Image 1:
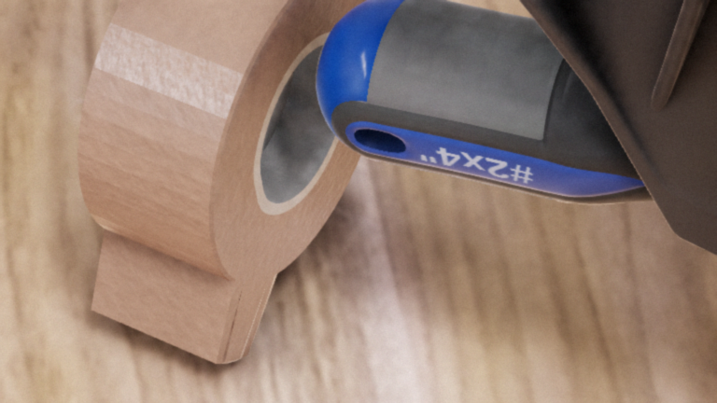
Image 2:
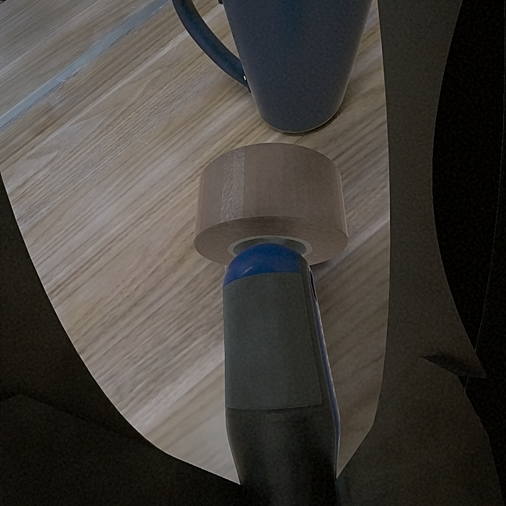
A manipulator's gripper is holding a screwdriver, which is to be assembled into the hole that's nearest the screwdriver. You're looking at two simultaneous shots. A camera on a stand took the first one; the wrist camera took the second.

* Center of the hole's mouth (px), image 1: [305, 123]
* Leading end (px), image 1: [328, 63]
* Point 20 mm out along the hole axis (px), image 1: [390, 156]
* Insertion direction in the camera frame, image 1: [-0.86, -0.34, 0.37]
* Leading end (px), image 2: [264, 249]
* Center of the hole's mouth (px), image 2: [269, 251]
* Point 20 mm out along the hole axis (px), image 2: [270, 293]
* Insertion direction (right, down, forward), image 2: [0.01, -0.95, 0.31]
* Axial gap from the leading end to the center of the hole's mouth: 5 mm
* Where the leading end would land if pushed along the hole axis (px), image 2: [264, 237]
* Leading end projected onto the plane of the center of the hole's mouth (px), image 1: [305, 54]

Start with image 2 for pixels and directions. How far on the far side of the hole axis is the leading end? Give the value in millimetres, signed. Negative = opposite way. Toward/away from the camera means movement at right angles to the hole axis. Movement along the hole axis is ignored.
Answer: -18

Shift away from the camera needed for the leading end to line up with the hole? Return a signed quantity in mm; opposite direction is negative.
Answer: 18

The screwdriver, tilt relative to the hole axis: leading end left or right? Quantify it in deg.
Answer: 5° left

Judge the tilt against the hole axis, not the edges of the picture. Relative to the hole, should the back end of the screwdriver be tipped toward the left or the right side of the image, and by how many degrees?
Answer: Toward the left side, 5 degrees

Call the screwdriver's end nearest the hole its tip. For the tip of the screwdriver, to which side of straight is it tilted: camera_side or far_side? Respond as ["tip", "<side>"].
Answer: ["tip", "far_side"]

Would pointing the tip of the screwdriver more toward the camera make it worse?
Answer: No
